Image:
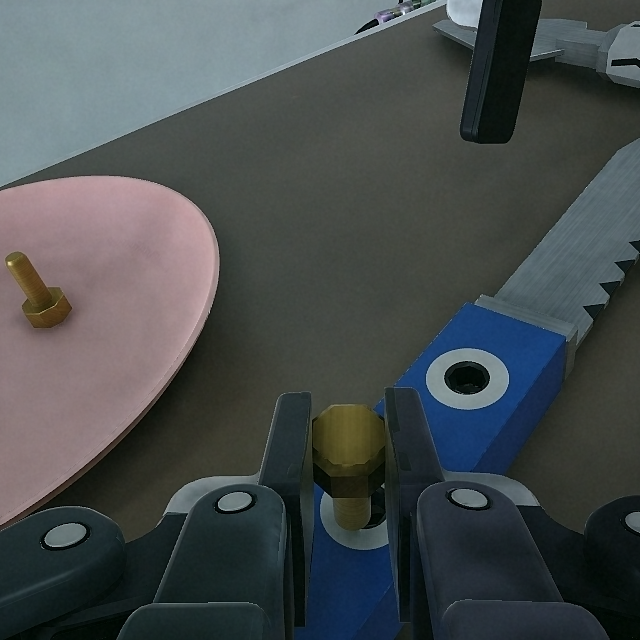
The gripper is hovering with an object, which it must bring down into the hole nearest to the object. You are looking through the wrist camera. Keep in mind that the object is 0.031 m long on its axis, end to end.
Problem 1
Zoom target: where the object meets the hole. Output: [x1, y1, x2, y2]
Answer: [260, 420, 450, 610]
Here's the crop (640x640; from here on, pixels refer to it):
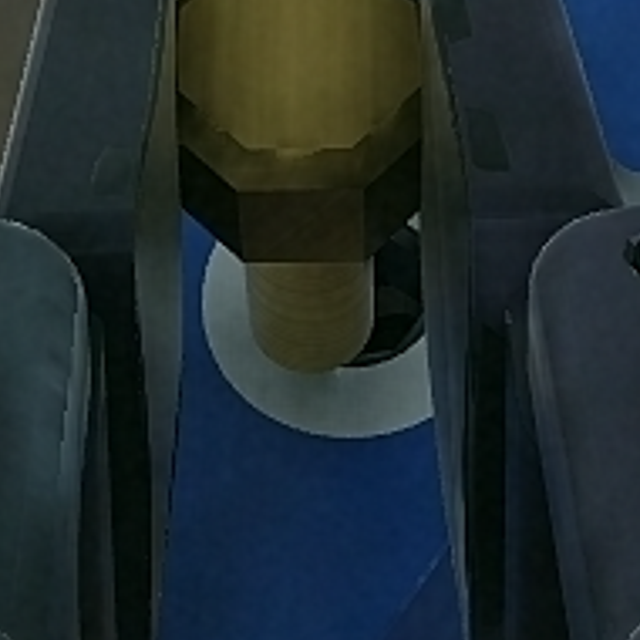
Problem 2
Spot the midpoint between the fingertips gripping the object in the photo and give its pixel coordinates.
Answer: (297, 57)
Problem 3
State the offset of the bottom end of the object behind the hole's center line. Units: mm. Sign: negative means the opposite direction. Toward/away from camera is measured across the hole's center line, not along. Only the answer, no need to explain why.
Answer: -4
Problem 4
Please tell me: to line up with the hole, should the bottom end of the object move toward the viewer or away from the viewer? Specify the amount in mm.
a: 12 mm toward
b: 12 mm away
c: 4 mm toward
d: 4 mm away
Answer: d
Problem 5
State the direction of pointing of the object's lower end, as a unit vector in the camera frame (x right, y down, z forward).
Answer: [0.06, 0.73, 0.69]
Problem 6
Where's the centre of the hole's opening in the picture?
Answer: (355, 286)
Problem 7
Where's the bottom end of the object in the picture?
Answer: (311, 330)
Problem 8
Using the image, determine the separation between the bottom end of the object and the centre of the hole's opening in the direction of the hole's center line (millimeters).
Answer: 3
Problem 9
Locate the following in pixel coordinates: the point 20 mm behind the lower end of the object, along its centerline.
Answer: (303, 157)
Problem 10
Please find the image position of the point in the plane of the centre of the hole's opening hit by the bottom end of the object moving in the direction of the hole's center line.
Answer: (318, 350)
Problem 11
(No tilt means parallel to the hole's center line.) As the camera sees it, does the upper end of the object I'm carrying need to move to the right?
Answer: No
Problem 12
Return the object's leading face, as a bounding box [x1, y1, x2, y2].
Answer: [253, 278, 369, 385]
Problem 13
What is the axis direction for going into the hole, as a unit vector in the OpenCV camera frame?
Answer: [0.19, 0.72, 0.66]
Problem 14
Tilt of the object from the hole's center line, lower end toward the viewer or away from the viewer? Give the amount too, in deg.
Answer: 2.5° away
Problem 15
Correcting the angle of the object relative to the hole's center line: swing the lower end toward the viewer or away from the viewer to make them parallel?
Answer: Toward
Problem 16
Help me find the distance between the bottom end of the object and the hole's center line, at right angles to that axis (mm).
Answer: 5
